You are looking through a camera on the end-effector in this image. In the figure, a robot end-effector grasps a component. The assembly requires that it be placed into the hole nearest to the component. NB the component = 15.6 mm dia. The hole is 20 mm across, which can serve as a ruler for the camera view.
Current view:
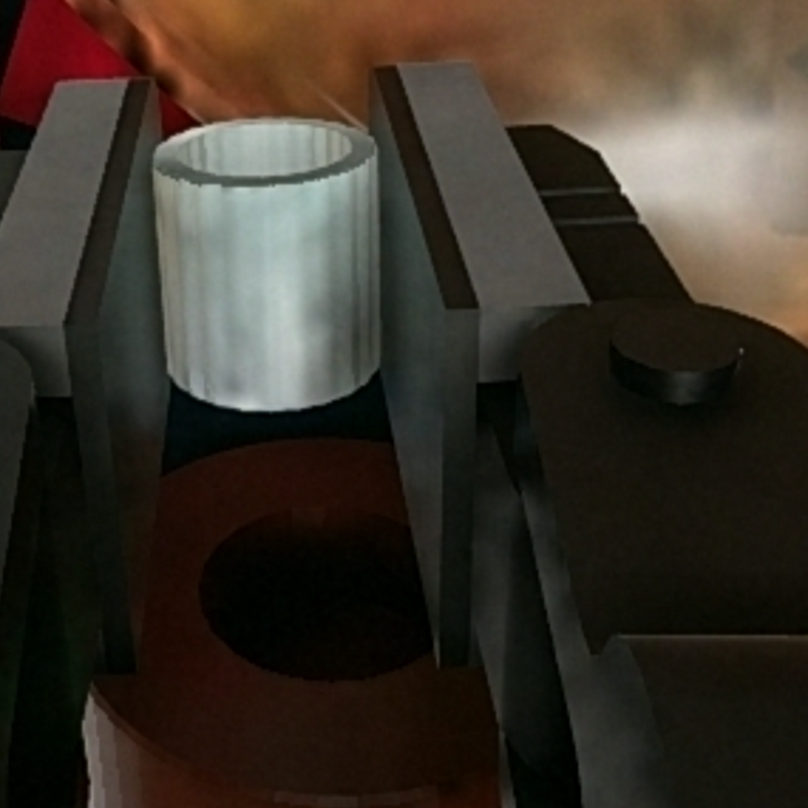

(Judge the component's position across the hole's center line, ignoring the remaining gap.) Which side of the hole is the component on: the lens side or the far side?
the far side
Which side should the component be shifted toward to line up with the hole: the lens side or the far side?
the lens side
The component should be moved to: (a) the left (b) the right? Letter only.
b
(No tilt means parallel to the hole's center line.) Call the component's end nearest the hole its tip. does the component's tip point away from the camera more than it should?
no
